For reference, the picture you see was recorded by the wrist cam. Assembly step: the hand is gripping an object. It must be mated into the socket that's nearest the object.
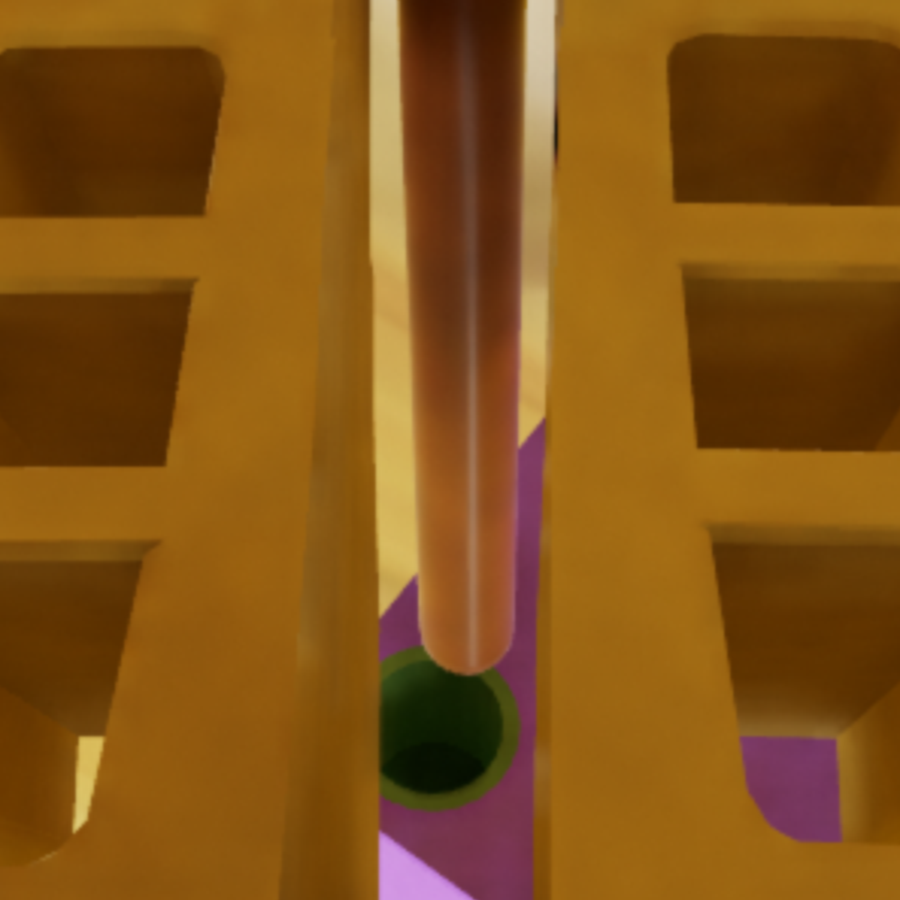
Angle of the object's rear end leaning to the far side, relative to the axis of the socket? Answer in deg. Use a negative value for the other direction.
-0.9
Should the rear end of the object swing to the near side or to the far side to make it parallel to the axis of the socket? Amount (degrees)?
0.9° to the far side
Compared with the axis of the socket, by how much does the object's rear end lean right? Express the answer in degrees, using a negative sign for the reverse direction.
-0.9
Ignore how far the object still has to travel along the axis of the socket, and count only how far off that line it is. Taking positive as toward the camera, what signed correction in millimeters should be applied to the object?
-1.6 mm
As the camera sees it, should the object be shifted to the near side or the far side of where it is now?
the far side
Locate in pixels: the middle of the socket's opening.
(433, 725)
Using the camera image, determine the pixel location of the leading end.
(467, 642)
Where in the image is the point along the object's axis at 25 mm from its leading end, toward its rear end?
(465, 457)
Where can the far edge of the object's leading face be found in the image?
(467, 601)
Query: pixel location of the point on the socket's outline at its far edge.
(434, 659)
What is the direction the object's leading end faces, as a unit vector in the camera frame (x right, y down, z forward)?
[0.00, 0.75, 0.67]
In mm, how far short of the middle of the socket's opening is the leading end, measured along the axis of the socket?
16.1 mm
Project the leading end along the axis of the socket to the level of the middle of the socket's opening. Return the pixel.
(464, 744)
